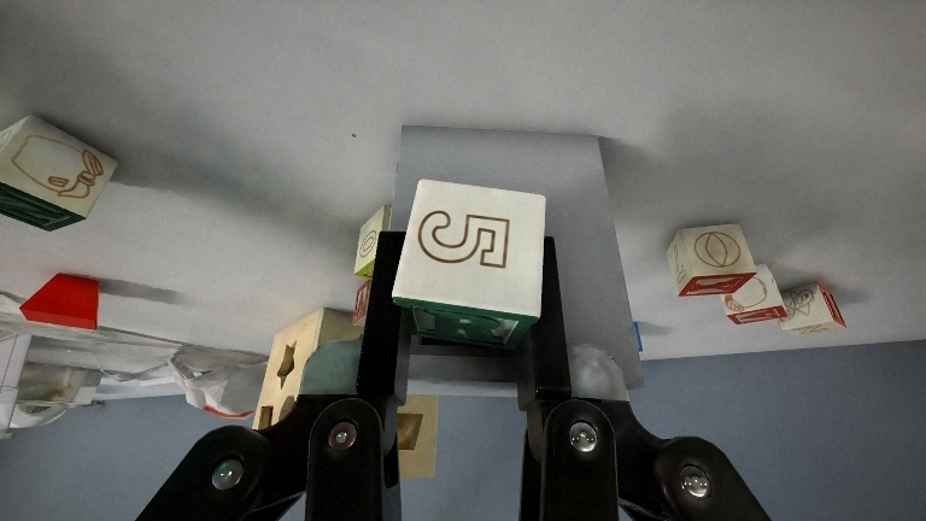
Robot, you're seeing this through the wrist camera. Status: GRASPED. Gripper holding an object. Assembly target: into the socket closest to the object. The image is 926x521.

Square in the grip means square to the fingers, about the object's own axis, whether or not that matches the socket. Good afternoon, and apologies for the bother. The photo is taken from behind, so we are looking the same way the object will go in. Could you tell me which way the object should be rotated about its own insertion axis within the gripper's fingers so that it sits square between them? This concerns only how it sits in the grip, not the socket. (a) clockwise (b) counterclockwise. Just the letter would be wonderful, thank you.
b
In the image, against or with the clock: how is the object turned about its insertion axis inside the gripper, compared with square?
with the clock
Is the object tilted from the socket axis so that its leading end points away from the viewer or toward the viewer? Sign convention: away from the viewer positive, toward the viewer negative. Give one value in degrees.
1
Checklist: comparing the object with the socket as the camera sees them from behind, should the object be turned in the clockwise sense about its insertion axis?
No
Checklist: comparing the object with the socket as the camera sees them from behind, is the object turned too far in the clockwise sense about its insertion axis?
Yes
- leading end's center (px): [467, 291]
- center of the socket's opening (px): [472, 295]
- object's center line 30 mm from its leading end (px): [474, 241]
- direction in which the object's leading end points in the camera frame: [-0.03, 0.44, 0.90]
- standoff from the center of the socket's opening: 5 mm
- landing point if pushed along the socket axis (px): [466, 297]
